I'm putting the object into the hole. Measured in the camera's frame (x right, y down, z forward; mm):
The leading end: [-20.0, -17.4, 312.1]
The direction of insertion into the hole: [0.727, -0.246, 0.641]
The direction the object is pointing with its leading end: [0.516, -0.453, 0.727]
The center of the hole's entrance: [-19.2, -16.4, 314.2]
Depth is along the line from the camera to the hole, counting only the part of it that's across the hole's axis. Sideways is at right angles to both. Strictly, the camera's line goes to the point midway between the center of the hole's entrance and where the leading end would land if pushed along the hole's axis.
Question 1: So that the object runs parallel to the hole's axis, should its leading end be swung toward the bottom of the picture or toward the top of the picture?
down
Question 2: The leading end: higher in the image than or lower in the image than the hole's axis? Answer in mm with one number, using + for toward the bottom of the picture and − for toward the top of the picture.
-1.4
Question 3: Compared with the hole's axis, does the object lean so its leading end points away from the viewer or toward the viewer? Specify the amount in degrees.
away, 10°
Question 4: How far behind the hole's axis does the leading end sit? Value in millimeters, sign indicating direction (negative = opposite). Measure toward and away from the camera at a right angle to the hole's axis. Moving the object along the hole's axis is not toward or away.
-1.2
